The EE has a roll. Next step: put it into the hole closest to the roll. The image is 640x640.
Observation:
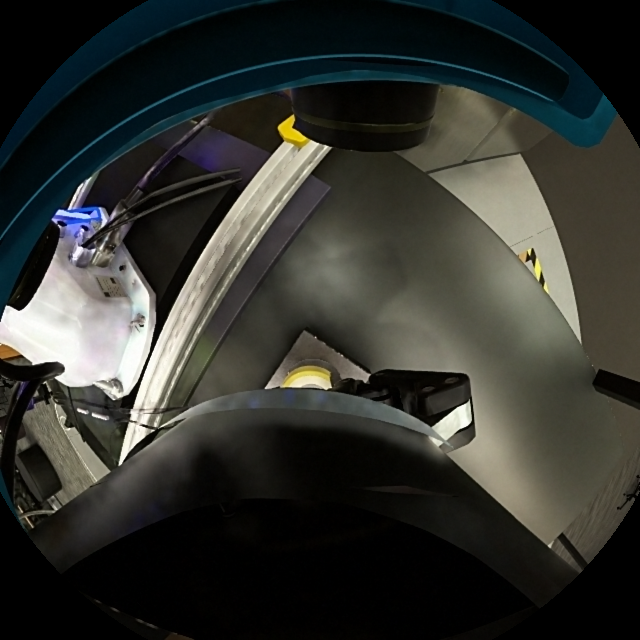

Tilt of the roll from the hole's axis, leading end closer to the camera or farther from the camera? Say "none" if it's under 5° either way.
none
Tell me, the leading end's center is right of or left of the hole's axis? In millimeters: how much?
left, 0.2 mm
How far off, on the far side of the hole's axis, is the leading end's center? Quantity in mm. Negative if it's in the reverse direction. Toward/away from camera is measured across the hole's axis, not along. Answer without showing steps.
0.3
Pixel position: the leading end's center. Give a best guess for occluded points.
(311, 391)
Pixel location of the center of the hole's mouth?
(313, 384)
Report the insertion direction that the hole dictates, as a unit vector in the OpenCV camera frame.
[0.07, -0.08, 0.99]
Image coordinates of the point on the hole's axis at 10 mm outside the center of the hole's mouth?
(312, 388)
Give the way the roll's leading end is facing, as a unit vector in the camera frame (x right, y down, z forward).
[-0.01, -0.07, 1.00]
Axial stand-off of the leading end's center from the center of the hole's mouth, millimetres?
14.9 mm
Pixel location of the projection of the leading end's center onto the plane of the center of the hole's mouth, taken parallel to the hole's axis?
(313, 384)
